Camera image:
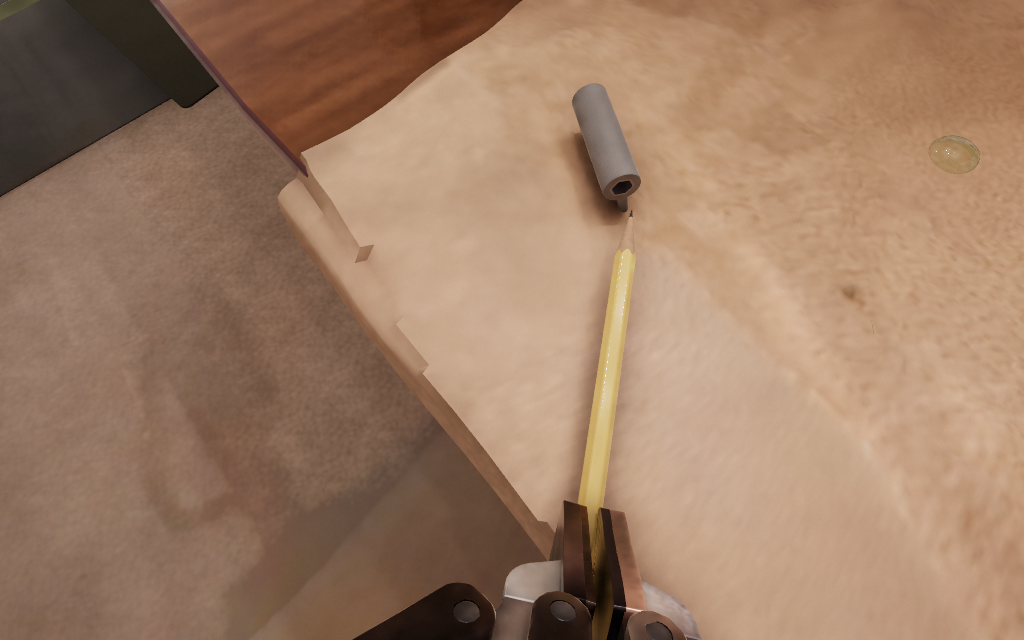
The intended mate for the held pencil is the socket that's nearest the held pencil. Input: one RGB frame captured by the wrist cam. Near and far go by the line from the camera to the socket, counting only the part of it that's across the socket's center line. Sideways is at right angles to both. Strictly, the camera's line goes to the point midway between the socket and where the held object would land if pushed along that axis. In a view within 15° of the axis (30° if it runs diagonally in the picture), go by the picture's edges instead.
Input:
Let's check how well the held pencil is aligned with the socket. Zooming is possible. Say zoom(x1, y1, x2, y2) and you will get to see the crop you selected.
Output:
zoom(570, 120, 740, 290)
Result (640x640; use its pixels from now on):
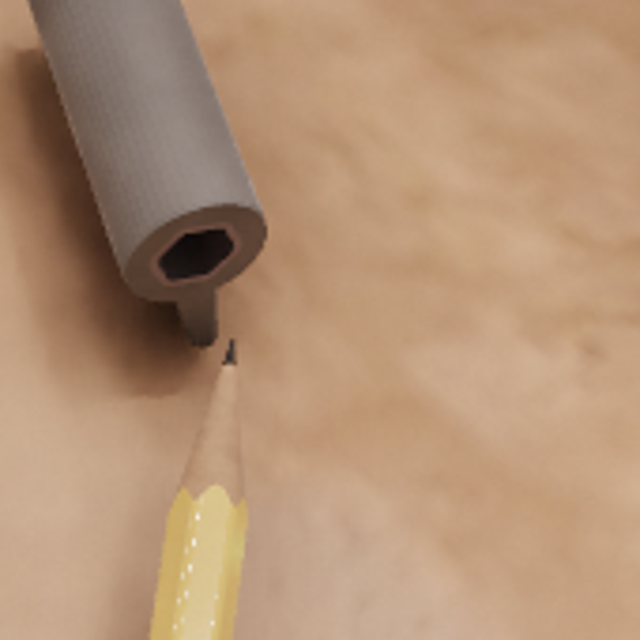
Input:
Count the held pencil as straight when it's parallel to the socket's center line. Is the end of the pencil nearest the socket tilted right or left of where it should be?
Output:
right
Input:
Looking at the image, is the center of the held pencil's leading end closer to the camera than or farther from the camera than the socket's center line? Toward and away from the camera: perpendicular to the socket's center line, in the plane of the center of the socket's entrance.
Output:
closer
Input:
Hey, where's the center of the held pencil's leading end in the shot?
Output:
(233, 338)
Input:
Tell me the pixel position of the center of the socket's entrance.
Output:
(195, 254)
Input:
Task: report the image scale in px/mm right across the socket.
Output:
10.0
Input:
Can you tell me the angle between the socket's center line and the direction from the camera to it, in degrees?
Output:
56
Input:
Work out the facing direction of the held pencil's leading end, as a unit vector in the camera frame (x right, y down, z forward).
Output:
[0.21, -0.91, 0.35]
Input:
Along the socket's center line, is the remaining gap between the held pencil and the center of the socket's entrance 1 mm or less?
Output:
no
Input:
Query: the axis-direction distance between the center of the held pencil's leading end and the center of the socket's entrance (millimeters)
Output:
13.9
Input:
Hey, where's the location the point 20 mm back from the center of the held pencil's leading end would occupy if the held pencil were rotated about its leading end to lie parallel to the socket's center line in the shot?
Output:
(295, 508)
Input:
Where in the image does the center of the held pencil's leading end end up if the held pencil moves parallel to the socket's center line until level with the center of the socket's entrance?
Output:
(192, 229)
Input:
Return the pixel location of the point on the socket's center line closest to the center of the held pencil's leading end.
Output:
(235, 362)
